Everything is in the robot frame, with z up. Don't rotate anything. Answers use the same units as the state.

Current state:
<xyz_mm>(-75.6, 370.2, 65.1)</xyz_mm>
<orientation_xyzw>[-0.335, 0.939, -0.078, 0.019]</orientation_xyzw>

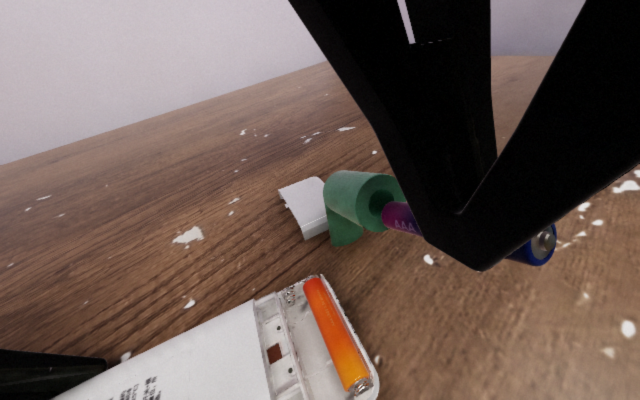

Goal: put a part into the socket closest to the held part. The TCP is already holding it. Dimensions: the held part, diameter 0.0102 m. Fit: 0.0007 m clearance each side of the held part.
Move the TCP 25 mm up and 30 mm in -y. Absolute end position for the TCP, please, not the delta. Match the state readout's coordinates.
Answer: (-75.6, 340.2, 90.1)
